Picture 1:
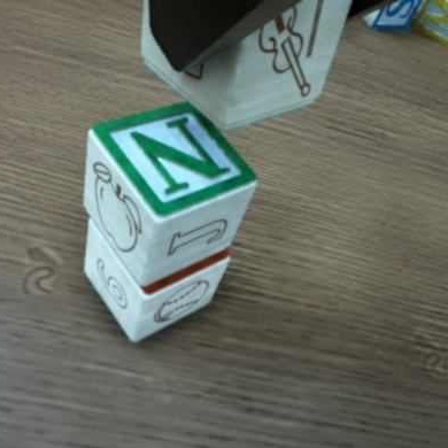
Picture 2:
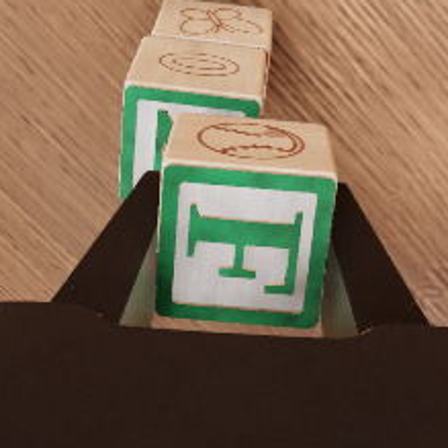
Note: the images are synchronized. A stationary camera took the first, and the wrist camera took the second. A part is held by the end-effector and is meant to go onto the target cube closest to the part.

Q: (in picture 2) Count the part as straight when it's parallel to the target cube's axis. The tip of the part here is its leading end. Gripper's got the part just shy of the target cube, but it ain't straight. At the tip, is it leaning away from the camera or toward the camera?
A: Away

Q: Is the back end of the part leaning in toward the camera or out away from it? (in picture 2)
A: toward

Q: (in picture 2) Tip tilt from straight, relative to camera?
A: 9° away from the camera.

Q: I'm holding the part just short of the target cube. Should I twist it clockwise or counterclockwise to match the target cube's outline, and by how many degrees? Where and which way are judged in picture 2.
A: Clockwise, 2 degrees.

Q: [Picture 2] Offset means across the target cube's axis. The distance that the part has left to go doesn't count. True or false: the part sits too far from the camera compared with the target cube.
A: False

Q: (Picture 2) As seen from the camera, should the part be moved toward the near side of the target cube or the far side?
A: far

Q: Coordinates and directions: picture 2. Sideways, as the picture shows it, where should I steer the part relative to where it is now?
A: Further left

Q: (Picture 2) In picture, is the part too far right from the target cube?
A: Yes

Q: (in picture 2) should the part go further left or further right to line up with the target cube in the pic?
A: further left
